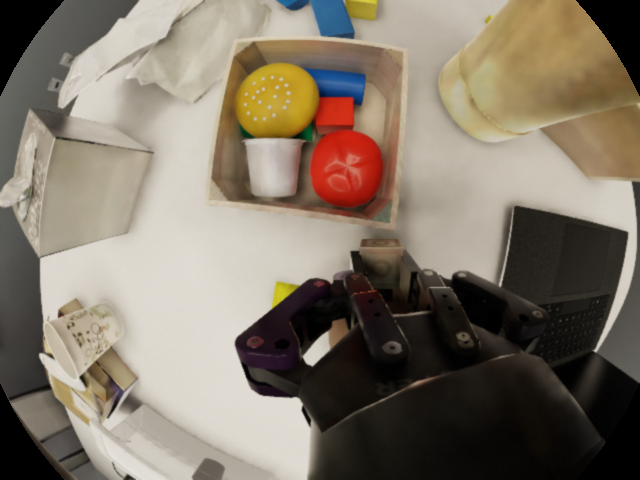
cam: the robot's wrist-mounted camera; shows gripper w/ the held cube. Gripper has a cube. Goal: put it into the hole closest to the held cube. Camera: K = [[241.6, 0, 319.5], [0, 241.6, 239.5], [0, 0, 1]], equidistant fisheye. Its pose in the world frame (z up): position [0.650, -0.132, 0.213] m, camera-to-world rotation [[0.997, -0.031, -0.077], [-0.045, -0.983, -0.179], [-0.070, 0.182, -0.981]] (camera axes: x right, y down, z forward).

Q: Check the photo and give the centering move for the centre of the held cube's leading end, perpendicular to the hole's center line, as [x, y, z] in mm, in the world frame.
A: [-3.8, 0.0, 7.5]
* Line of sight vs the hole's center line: 67°
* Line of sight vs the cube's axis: 69°
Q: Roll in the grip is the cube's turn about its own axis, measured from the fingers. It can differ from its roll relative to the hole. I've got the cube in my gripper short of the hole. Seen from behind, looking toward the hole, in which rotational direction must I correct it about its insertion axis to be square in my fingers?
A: Counter-clockwise
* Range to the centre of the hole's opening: 17.5 cm
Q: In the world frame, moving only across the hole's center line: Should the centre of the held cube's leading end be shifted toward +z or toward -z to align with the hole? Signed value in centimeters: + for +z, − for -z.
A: 0.75
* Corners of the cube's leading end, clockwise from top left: (361, 274), (397, 274), (401, 289), (359, 288)
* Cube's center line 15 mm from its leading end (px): (380, 261)
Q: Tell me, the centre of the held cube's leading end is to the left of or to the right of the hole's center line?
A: Right
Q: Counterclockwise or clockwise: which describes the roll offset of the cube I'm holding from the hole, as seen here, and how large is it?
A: Clockwise, 7°.
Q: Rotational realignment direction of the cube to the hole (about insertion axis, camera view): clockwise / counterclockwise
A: counterclockwise
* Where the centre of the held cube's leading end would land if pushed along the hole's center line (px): (379, 289)
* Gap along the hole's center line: 0.64 cm
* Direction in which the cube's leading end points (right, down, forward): [0.04, 0.98, 0.19]
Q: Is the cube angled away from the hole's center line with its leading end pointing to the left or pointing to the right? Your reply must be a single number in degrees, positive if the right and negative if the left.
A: 0
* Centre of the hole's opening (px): (376, 293)
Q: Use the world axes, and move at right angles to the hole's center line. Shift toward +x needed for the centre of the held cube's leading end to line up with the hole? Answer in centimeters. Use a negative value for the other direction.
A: -0.38
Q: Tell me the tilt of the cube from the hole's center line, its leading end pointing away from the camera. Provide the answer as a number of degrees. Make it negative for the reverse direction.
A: 1
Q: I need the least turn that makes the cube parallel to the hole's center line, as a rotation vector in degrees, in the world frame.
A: [-1, 0, 0]
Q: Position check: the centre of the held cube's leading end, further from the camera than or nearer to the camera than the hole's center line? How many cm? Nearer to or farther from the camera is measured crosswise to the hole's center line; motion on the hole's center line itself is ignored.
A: 0.80 cm further
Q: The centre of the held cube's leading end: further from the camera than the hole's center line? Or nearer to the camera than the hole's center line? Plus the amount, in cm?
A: 0.80 cm further
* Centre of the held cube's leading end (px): (379, 281)
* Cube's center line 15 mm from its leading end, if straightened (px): (380, 261)
